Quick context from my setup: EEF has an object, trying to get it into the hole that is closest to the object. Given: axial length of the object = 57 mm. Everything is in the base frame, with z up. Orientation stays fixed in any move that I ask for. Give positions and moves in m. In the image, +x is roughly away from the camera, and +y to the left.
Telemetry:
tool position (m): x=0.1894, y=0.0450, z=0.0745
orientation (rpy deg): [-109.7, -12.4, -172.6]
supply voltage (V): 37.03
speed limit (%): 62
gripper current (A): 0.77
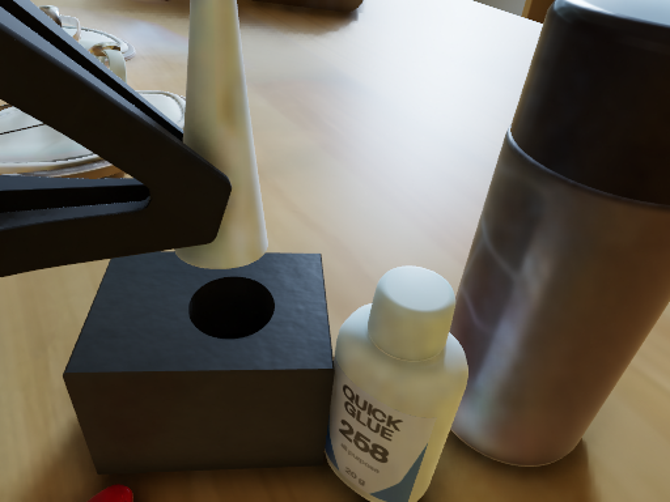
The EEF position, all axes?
x=0.1894, y=0.0450, z=0.0745
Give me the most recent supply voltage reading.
37.03 V
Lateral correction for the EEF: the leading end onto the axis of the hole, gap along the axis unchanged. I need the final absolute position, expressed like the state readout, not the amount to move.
x=0.1912, y=0.0434, z=0.0745
